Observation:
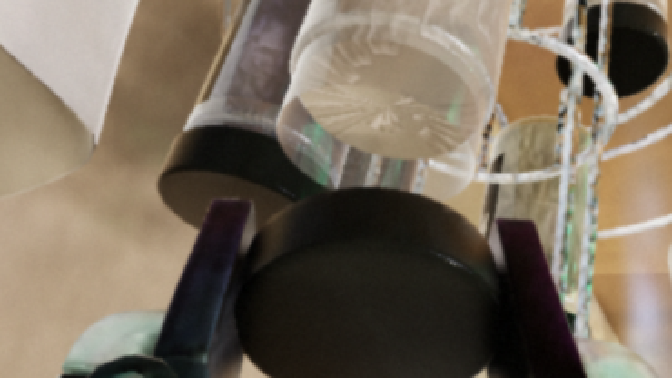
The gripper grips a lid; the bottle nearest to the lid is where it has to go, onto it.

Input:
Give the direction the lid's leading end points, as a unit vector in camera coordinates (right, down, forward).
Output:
[0.02, -0.70, 0.72]
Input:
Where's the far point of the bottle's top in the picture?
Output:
(376, 156)
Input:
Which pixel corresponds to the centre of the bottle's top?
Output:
(386, 107)
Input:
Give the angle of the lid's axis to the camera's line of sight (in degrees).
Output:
48
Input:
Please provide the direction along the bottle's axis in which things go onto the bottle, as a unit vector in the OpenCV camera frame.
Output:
[0.22, -0.88, 0.42]
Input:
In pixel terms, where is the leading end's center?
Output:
(370, 283)
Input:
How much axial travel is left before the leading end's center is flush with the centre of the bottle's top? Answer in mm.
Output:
37.4 mm
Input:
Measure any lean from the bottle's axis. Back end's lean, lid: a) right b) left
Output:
a
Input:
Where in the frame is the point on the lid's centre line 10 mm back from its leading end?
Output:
(368, 327)
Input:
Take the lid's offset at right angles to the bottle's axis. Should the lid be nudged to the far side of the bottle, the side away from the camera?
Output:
No
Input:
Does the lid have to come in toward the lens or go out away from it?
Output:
in
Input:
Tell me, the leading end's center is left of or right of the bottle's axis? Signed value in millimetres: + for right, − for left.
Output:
5.2
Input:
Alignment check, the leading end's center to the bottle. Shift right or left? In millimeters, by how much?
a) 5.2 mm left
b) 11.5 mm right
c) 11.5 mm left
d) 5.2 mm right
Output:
a
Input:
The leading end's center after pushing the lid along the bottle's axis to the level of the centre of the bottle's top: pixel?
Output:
(409, 119)
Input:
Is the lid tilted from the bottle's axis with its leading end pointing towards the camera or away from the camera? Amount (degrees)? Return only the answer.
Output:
22° away
